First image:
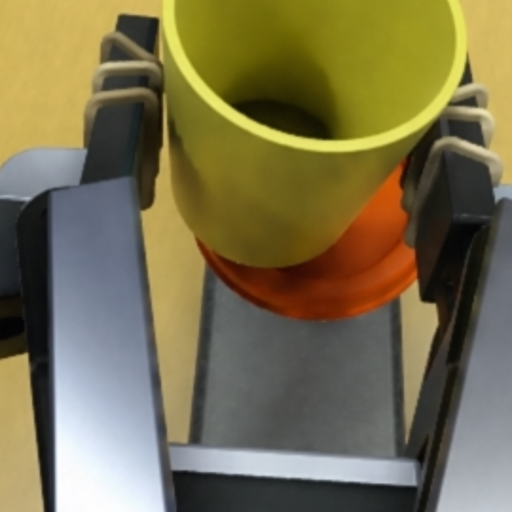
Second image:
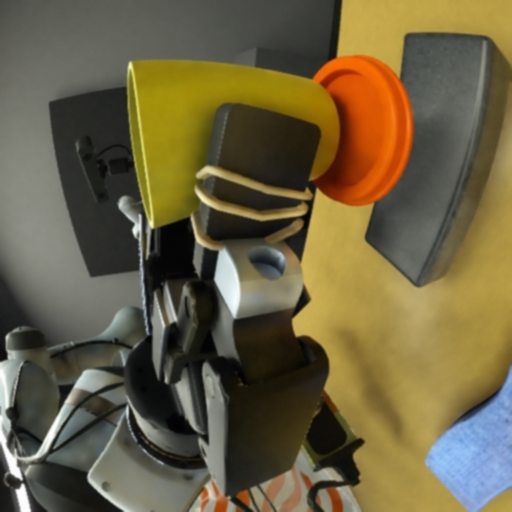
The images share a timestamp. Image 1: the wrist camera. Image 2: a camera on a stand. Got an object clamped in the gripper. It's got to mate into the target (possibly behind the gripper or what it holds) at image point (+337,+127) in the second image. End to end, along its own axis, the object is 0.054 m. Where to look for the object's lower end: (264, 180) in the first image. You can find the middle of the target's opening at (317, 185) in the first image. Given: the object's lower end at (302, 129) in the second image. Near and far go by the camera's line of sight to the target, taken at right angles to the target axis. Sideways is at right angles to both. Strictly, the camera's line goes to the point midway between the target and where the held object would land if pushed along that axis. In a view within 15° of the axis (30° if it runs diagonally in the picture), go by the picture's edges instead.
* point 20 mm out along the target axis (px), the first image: (320, 132)
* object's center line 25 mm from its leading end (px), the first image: (285, 114)
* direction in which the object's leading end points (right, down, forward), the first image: [-0.16, 0.55, 0.82]
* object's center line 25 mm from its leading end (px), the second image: (235, 131)
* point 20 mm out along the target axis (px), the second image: (280, 122)
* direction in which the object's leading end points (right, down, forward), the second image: [0.87, -0.27, 0.41]
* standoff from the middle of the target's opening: 6.8 mm
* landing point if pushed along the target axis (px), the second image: (318, 130)
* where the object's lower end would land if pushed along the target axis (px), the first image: (265, 197)

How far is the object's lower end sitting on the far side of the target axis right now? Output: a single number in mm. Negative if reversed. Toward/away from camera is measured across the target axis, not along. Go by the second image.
10.6

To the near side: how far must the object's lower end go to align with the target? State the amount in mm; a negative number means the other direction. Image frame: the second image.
10.6

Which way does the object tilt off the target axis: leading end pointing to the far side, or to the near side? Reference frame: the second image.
far side

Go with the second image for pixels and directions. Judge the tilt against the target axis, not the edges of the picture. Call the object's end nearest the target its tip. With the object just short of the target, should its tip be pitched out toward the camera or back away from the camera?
Out toward the camera

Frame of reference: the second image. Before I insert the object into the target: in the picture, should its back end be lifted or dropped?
Lifted

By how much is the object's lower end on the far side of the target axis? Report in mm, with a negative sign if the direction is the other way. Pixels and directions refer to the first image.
-2.6

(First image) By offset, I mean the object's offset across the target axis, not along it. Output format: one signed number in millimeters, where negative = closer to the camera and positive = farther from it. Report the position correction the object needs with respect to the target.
2.6

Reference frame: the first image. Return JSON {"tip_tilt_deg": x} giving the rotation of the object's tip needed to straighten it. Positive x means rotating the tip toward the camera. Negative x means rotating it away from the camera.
{"tip_tilt_deg": 2}
